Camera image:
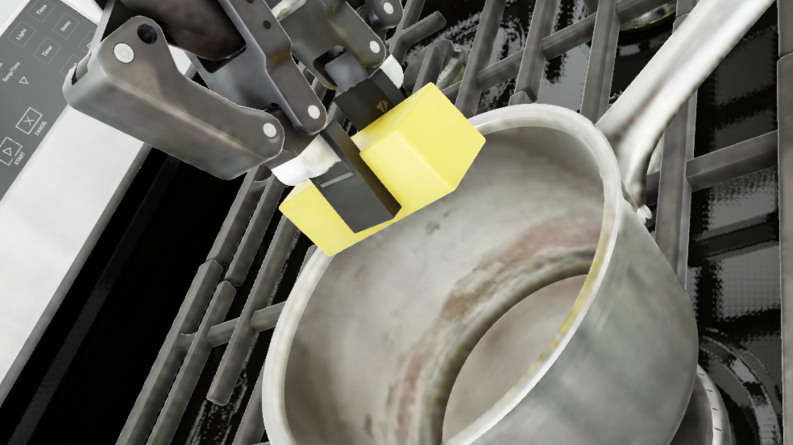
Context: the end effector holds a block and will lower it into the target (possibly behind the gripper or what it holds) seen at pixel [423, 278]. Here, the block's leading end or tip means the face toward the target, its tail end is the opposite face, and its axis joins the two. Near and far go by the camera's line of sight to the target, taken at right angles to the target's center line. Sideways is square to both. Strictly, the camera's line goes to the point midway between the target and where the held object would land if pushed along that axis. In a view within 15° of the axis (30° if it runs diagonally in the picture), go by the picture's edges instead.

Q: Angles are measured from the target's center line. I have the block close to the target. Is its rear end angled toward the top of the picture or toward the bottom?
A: Top
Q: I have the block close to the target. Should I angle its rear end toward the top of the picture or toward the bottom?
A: Bottom
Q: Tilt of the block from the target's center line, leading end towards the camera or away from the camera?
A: Towards
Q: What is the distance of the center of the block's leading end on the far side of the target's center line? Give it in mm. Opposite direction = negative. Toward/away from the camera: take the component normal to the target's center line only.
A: 23
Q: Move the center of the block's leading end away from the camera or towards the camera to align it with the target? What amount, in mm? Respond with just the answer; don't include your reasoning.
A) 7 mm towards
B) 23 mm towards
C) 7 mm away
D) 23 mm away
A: B
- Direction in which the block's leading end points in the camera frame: [0.69, 0.69, 0.24]
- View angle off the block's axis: 76 degrees
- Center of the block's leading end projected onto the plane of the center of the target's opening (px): (427, 224)
